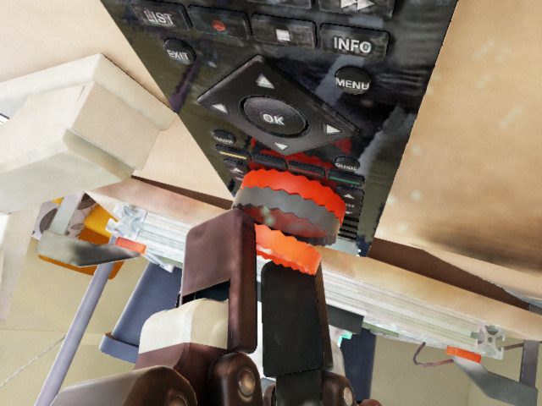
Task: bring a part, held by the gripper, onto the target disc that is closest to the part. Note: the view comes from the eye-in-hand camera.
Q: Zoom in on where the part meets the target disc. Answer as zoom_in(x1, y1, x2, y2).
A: zoom_in(180, 120, 380, 320)
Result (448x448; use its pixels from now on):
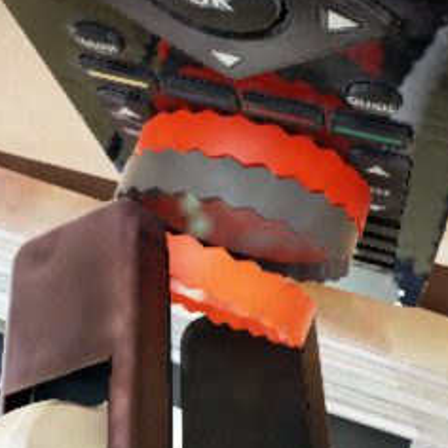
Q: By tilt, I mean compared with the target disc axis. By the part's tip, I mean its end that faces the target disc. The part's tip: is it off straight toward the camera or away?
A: Toward, by 4°.
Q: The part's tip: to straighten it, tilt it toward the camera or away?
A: Away, by 4°.
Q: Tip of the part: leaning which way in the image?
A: Right
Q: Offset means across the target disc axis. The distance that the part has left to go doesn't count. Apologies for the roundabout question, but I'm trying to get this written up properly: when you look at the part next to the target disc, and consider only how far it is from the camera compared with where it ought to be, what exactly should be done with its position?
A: Move it closer to the camera
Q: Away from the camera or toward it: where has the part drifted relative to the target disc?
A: Away from it
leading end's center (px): [206, 260]
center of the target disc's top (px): [228, 241]
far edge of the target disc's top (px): [219, 265]
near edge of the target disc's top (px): [239, 210]
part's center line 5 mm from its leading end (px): [192, 293]
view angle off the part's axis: 82°
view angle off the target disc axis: 76°
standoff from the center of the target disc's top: 2.3 mm
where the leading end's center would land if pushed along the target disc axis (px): [211, 244]
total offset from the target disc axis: 5.3 mm
